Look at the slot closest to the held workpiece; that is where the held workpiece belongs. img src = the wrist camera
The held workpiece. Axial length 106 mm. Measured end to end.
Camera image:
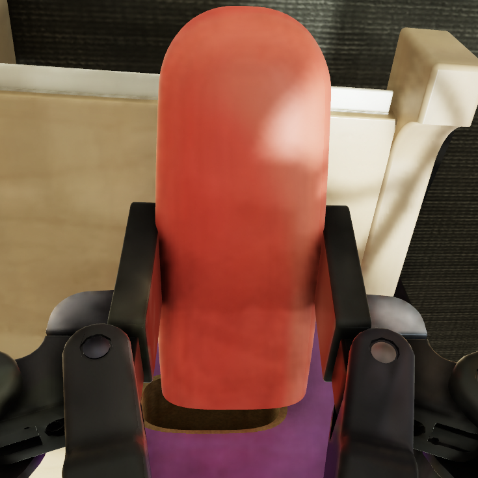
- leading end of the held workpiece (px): [234, 382]
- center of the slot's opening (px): [211, 401]
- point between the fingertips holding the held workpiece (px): [239, 230]
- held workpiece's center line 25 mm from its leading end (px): [236, 322]
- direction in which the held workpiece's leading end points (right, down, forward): [-0.06, 0.80, 0.60]
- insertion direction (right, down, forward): [-0.08, 0.81, 0.59]
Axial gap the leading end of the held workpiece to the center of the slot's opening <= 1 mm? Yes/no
no
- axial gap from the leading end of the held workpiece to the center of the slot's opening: 15.8 mm
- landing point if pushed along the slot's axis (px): [232, 416]
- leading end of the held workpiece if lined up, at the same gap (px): [212, 367]
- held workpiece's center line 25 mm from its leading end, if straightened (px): [238, 321]
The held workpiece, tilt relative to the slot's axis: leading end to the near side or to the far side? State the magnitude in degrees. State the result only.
1° to the far side
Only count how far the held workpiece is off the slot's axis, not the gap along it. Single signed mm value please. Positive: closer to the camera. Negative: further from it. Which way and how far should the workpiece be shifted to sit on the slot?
-5.3
